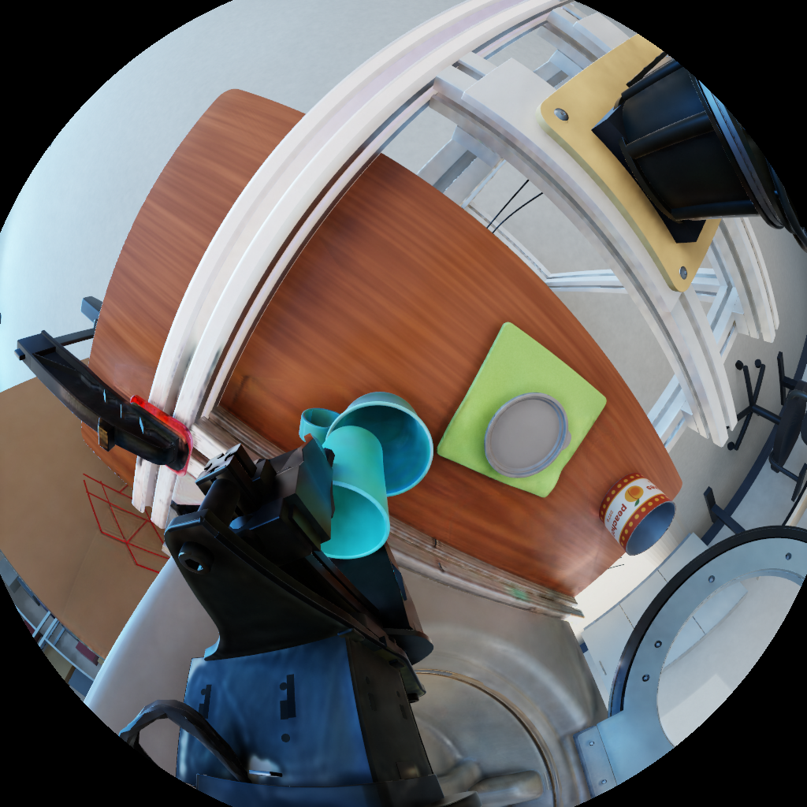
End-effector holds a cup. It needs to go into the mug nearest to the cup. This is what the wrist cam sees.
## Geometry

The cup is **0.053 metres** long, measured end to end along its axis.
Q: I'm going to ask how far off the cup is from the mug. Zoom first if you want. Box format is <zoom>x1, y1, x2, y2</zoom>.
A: <zoom>220, 310, 460, 550</zoom>
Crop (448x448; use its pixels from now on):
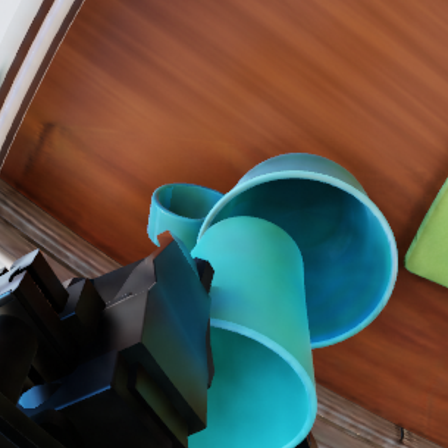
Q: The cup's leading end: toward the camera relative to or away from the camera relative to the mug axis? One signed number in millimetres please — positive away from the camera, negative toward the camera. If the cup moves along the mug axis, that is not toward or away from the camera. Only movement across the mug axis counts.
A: -1.9
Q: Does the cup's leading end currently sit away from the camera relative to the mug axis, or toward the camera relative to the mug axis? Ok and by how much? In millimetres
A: toward, 1.9 mm
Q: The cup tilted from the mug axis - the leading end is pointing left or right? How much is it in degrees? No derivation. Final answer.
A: right, 2.0°
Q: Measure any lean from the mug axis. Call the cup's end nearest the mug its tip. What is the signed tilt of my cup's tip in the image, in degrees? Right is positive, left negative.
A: 2.0°
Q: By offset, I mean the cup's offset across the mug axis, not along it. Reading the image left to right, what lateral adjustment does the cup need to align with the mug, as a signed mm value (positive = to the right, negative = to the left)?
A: +13.2 mm
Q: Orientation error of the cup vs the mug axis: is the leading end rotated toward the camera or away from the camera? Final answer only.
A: toward
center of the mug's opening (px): (296, 269)
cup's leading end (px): (249, 263)
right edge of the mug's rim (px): (389, 282)
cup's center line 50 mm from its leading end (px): (214, 390)
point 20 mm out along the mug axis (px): (293, 307)
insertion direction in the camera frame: [-0.04, -0.33, 0.94]
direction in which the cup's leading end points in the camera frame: [0.01, -0.38, 0.92]
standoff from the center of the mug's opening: 4.1 mm
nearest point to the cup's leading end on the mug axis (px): (295, 276)
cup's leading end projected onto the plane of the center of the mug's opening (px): (250, 256)
